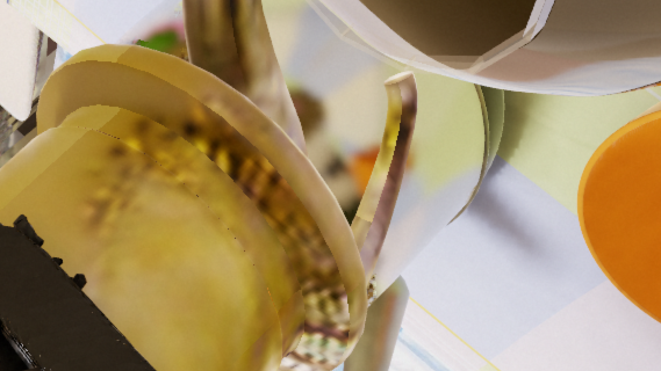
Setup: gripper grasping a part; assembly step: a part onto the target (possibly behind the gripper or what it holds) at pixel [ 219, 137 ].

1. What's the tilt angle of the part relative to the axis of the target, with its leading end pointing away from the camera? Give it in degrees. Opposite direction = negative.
+1.1
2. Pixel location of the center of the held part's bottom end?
[203, 210]
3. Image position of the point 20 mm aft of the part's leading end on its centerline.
[120, 290]
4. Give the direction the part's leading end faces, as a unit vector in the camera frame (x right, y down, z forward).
[0.67, -0.64, 0.37]
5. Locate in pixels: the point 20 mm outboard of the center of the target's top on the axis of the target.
[138, 212]
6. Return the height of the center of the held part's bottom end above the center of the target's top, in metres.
0.011 m
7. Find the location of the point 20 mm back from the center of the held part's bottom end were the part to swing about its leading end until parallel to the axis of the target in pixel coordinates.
[120, 290]
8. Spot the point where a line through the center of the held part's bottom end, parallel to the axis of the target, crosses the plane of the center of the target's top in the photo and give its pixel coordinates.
[247, 168]
